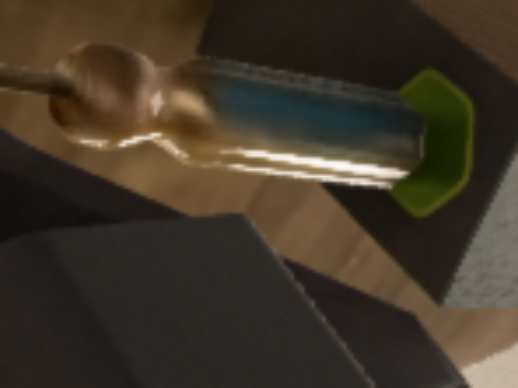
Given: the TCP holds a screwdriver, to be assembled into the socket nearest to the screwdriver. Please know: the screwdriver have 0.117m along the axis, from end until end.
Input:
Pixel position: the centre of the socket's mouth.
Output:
[424, 142]
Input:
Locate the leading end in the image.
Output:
[405, 142]
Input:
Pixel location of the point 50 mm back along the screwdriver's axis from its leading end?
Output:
[110, 96]
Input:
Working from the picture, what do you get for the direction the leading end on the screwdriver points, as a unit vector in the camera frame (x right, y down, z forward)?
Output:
[0.75, 0.14, 0.64]
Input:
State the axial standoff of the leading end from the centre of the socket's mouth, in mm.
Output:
2.2 mm
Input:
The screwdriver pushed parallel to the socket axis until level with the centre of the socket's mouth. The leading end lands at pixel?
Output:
[416, 143]
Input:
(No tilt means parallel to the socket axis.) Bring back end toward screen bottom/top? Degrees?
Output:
Toward screen bottom, 2°
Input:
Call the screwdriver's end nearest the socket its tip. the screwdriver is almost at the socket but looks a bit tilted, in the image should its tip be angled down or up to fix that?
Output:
its tip should be angled up.
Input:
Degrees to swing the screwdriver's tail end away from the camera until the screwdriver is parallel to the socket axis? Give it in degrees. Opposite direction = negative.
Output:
+2
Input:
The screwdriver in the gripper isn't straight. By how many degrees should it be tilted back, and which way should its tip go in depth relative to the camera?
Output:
2°, tip toward the camera
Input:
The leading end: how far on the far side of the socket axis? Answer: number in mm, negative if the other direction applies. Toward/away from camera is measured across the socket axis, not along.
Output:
+1.7
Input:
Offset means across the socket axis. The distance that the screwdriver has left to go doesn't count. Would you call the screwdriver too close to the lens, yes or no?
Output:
No
